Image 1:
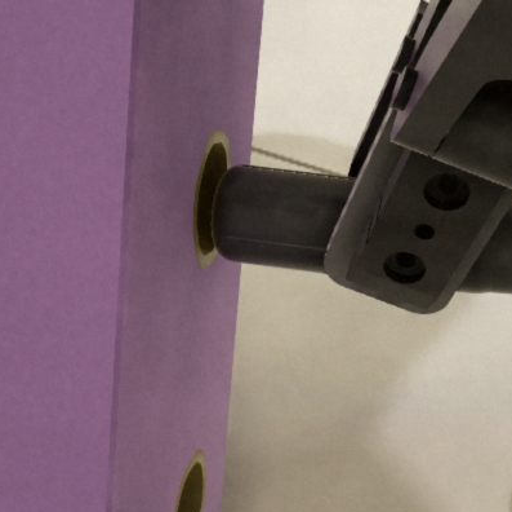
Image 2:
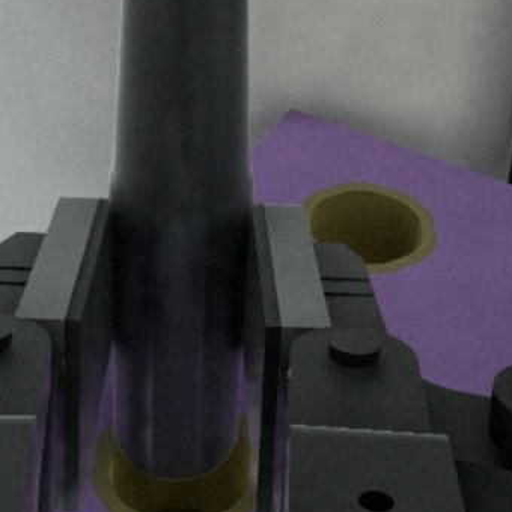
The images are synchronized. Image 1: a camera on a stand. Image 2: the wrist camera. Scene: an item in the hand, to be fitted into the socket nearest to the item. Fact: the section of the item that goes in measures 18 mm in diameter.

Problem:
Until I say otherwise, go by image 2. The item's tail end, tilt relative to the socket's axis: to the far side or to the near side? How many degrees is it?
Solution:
0°
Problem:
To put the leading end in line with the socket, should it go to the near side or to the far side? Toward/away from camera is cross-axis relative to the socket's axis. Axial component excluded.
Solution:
Near side
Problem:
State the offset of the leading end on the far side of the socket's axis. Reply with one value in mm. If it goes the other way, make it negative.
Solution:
3
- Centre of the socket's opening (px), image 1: (213,198)
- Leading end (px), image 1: (219,210)
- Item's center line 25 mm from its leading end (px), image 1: (353,227)
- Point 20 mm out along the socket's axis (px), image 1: (322,212)
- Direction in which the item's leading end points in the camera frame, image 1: [-0.98, -0.13, 0.12]
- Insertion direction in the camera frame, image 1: [-0.99, -0.13, 0.11]
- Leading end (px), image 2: (176,441)
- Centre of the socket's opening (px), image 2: (180,463)
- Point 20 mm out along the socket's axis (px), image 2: (182,363)
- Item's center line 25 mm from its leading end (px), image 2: (178,315)
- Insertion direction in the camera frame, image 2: [-0.03, 0.84, 0.54]
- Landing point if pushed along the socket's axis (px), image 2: (175,445)
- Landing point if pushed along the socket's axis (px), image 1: (215,210)
